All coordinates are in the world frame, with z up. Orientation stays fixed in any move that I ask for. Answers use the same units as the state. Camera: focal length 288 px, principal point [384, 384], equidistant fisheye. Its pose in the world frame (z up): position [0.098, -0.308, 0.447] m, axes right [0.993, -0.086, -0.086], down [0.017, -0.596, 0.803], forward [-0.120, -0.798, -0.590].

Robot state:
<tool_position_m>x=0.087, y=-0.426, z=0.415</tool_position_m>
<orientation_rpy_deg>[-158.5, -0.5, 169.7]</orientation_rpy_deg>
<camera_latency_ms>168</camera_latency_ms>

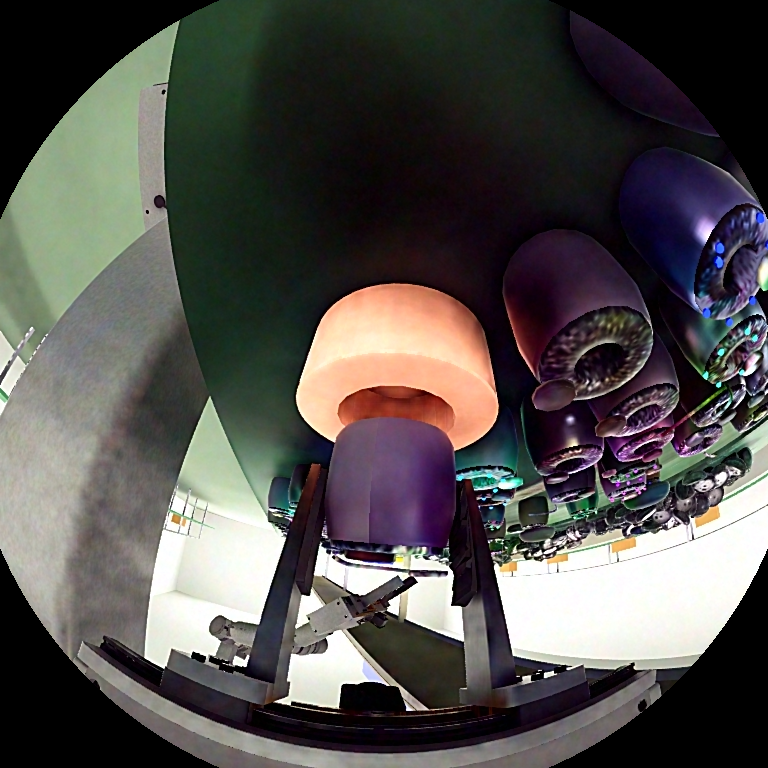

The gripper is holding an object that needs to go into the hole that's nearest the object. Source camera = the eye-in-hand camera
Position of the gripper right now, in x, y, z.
x=0.087, y=-0.426, z=0.415
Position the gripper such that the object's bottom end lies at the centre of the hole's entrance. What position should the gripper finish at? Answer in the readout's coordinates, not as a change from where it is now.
x=0.087, y=-0.425, z=0.404
